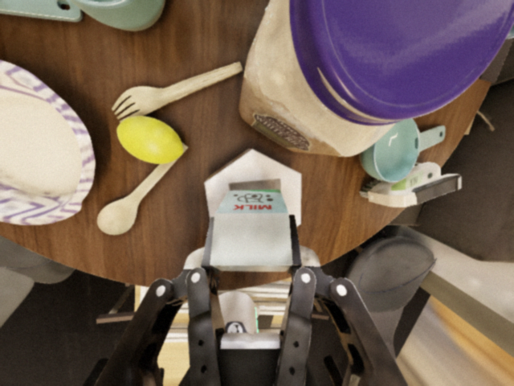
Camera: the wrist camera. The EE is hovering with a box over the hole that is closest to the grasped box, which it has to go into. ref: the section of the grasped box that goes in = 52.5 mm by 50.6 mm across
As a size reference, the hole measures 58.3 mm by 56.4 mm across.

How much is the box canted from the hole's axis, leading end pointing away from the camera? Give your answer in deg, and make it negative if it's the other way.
-0.3

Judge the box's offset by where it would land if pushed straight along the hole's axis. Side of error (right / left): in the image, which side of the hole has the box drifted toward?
Left

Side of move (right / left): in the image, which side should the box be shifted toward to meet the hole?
Right

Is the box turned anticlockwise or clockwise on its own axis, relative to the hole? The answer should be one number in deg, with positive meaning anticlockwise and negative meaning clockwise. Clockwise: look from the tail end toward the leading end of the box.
-1.4

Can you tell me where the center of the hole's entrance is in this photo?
(256, 205)

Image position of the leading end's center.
(254, 212)

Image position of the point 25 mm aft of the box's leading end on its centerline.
(253, 224)

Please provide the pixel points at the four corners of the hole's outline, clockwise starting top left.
(227, 183), (280, 178), (281, 224), (233, 230)

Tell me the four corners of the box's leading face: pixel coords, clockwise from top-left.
(227, 190), (280, 188), (279, 232), (232, 233)

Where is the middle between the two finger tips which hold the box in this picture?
(253, 217)

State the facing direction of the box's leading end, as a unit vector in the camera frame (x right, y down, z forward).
[0.03, -0.33, 0.94]

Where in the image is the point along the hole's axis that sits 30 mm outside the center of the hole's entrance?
(260, 215)

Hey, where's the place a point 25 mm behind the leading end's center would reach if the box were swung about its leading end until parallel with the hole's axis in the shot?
(258, 222)

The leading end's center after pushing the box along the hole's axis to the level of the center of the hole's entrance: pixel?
(253, 207)
